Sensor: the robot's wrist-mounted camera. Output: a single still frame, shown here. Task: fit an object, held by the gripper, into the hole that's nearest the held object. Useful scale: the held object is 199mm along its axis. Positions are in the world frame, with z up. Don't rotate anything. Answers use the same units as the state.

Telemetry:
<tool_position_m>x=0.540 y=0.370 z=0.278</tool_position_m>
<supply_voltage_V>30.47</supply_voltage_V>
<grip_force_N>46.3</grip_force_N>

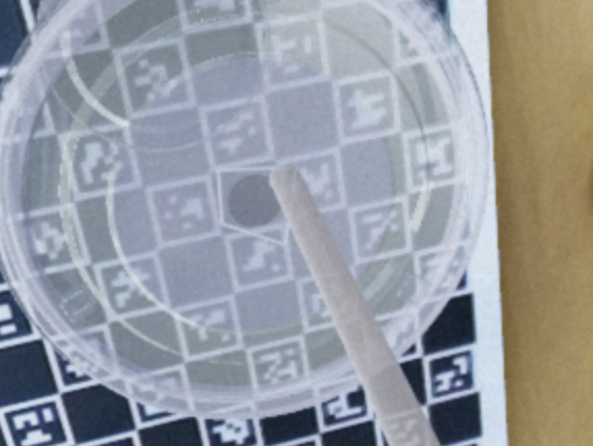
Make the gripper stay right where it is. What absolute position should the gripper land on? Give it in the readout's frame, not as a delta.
x=0.540 y=0.370 z=0.278
